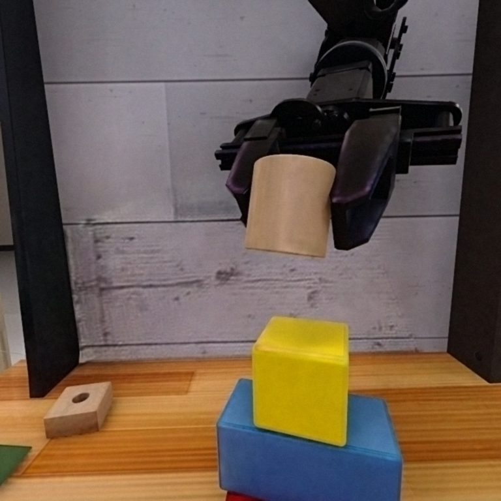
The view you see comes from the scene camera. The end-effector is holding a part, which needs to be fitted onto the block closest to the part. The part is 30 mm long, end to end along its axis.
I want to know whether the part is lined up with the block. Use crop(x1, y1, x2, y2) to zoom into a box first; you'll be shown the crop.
crop(170, 150, 450, 430)
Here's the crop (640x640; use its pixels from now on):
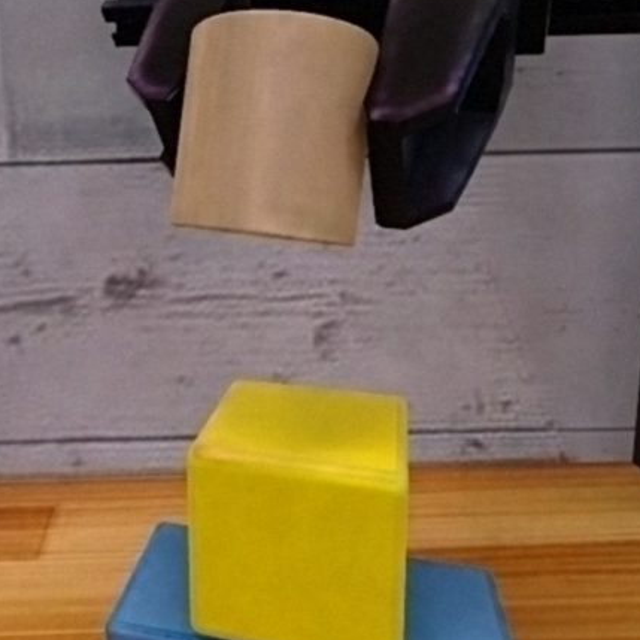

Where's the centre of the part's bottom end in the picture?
x=260, y=236

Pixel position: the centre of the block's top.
x=305, y=419

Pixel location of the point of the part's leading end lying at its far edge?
x=261, y=237

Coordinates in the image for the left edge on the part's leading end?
x=170, y=225

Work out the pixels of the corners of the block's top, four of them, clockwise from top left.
x=233, y=375, x=407, y=393, x=408, y=481, x=184, y=449

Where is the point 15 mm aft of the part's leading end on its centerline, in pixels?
x=272, y=138

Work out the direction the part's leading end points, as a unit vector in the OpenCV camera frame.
[-0.12, 0.99, -0.01]

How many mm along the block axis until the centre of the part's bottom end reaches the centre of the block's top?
28.4 mm

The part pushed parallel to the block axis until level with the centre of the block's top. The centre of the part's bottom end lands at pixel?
x=261, y=411

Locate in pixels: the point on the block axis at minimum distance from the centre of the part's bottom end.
x=306, y=238

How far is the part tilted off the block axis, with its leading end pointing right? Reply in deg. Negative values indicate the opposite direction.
-7

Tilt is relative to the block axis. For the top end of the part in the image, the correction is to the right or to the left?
left

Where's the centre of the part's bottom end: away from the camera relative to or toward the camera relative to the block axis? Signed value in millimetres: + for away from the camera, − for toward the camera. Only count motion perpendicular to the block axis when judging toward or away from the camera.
2.1

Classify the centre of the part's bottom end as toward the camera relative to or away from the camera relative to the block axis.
Away

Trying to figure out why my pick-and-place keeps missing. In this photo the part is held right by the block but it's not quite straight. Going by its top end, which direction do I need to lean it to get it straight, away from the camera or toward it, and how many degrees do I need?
Toward the camera, 11°

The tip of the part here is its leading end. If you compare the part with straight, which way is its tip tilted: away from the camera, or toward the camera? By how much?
Toward the camera, 11 degrees
